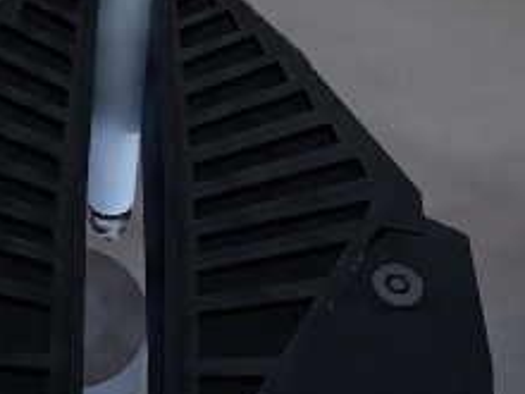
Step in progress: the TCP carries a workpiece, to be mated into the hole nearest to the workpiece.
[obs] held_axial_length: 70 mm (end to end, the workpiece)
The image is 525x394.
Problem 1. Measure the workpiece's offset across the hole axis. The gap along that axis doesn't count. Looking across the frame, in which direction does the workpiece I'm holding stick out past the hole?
To the right.
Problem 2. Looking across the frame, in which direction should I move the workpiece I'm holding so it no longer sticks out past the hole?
To the left.
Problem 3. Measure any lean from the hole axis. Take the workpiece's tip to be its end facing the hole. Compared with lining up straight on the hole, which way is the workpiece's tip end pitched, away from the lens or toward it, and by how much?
Toward the lens, 8.2°
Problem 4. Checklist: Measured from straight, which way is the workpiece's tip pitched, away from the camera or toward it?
The tip is pitched 8.2° toward the camera.
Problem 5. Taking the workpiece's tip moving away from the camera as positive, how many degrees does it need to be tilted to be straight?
8.2°
